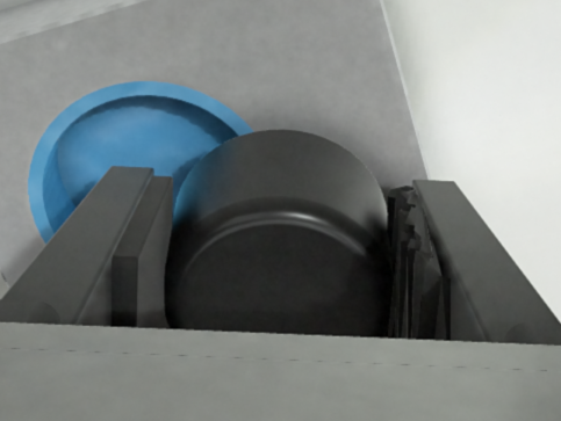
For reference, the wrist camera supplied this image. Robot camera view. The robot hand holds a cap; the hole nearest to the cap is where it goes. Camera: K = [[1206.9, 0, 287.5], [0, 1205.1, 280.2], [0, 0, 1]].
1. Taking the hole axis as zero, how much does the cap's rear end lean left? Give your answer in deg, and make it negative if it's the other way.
-1
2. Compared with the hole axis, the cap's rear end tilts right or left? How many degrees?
right, 1°
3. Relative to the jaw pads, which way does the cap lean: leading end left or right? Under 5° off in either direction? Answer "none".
none
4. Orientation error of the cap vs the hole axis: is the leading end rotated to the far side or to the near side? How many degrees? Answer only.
near side, 3°
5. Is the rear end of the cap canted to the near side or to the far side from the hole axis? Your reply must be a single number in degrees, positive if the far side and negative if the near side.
3
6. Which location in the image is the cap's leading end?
(280, 223)
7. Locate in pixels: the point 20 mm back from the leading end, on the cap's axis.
(278, 294)
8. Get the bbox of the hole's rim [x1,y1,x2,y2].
[42, 95, 264, 293]
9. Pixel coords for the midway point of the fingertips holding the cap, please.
(279, 265)
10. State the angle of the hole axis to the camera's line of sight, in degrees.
28°
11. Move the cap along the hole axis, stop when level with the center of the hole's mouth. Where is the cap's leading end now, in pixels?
(281, 202)
